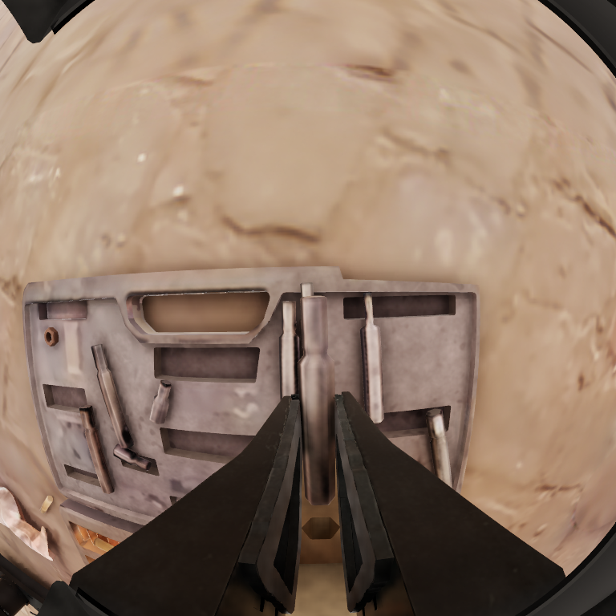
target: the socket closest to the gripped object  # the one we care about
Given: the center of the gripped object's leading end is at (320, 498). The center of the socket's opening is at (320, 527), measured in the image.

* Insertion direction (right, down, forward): [0.04, 1.00, 0.03]
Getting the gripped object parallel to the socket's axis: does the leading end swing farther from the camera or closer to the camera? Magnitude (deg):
Closer, 4.4 deg
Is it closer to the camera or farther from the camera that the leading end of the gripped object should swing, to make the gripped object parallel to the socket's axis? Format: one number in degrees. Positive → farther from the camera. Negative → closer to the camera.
-4.4
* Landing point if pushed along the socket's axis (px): (321, 528)
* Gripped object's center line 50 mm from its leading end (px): (316, 374)
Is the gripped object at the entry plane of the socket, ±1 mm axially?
No
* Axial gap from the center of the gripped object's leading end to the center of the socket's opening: 16.3 mm
